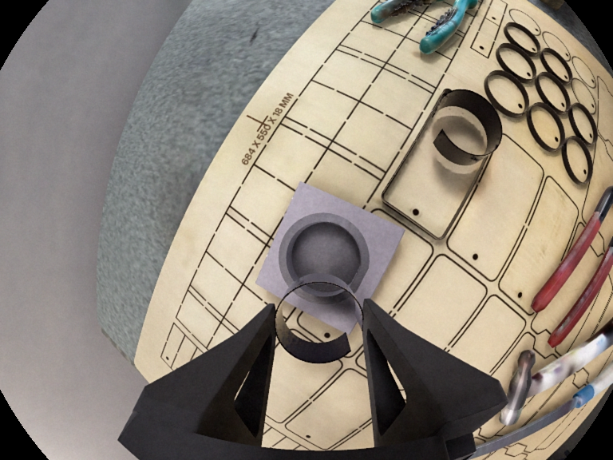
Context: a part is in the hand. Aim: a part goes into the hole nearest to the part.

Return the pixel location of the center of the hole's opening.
x=322, y=259
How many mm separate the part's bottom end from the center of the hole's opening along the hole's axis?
Hard to tell when looking along the axis: probably 1 to 16 mm. A look from the side would help.
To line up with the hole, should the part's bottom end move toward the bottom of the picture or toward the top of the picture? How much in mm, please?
Up, 28 mm
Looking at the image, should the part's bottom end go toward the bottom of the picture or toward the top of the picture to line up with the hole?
Up
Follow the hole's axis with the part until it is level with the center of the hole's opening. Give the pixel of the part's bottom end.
x=323, y=303
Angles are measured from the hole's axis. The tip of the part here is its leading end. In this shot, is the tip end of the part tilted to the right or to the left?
It's tilted to the left.
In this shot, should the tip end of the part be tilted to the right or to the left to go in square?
It should be tilted to the right.
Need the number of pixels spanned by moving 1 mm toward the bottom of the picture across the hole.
1.6
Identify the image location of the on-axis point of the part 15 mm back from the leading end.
x=319, y=319
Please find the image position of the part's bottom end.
x=318, y=310
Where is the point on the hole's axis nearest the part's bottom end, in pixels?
x=317, y=262
